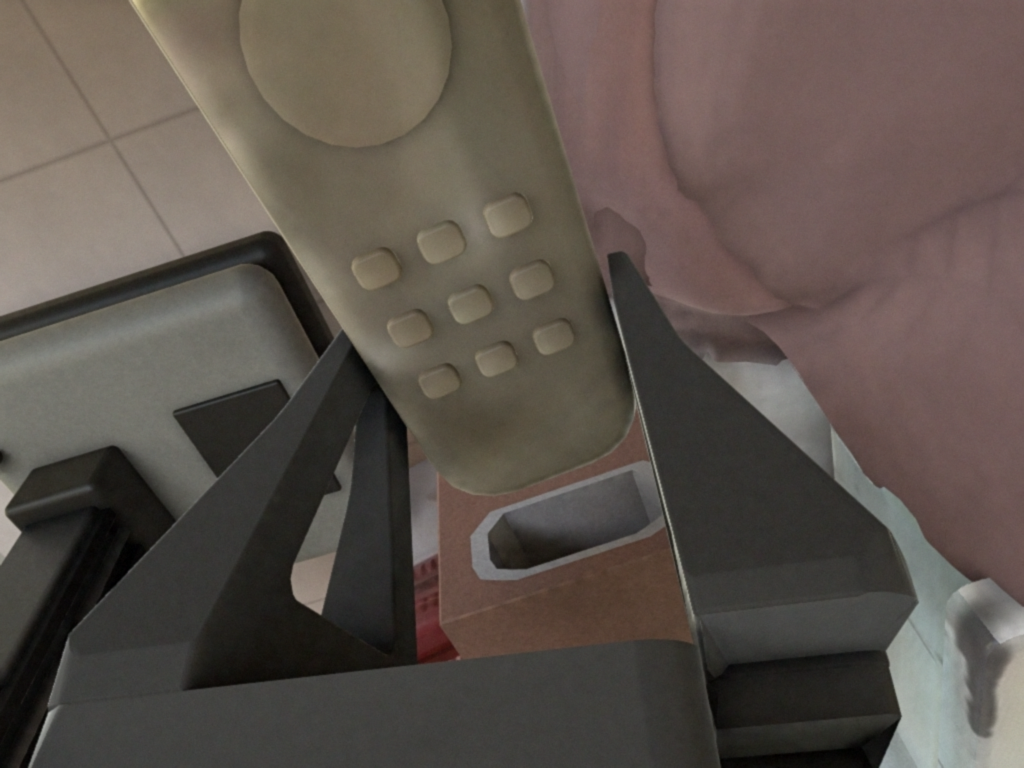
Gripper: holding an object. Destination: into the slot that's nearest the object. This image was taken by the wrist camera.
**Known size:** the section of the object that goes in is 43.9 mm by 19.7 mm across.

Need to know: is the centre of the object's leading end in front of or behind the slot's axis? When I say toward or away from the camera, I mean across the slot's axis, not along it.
in front
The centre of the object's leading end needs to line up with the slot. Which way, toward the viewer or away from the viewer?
away
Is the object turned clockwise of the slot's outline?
No.
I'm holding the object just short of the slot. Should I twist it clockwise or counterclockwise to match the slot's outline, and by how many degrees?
Clockwise, 2 degrees.
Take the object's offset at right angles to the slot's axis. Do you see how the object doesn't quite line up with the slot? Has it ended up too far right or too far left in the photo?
It's ended up too far right.
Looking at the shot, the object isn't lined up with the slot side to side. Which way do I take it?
Left
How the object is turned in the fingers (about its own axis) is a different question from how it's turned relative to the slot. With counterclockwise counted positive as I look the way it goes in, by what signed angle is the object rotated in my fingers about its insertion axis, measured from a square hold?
11°
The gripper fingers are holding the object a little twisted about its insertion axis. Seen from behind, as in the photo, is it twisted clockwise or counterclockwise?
Counterclockwise
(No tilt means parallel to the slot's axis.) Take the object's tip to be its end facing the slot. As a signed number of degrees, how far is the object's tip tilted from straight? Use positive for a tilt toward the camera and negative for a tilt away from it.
-5°
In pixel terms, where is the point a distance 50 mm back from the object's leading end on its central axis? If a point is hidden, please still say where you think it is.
(460, 268)
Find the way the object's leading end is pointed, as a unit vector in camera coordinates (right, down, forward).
[0.33, 0.71, 0.62]
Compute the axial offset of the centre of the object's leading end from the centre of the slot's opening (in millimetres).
30.2 mm
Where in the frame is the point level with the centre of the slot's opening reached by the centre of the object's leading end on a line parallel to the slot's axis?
(589, 550)
